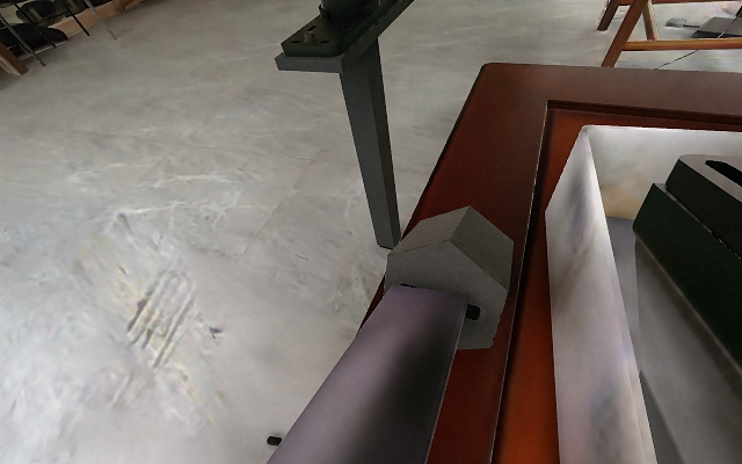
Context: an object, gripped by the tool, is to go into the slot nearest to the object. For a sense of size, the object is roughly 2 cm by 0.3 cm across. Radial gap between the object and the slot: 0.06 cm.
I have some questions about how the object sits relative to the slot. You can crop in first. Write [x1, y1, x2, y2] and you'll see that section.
[300, 184, 580, 464]
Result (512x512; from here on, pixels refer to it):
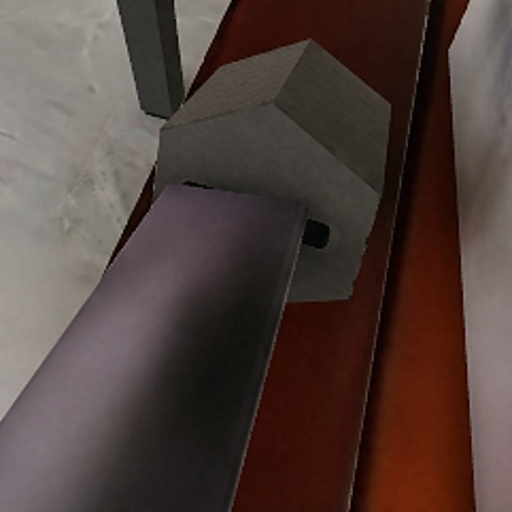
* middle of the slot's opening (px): (251, 213)
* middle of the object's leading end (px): (233, 201)
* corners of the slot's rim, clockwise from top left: (182, 178), (332, 226), (325, 251), (179, 202)
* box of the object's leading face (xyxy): [166, 183, 308, 220]
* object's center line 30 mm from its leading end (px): (151, 371)
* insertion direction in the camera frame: [0.43, -0.33, 0.84]
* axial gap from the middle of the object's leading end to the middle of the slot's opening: 1.4 mm
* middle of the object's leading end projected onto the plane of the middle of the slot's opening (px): (236, 196)
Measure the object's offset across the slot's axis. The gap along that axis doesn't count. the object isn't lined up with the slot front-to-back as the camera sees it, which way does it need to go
back, away from the camera
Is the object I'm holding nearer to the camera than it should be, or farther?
It's nearer than it should be.
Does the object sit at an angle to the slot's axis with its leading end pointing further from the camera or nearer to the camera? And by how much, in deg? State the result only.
nearer, 1 deg
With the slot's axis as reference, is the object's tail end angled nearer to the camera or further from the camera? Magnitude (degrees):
further, 1 deg
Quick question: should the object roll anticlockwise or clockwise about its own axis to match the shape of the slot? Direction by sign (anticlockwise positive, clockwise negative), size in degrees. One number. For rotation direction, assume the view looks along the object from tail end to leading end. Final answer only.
-11
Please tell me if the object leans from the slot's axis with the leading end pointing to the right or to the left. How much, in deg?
left, 1 deg
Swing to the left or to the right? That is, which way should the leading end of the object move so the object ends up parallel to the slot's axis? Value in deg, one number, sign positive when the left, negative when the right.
-1
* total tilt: 2 deg
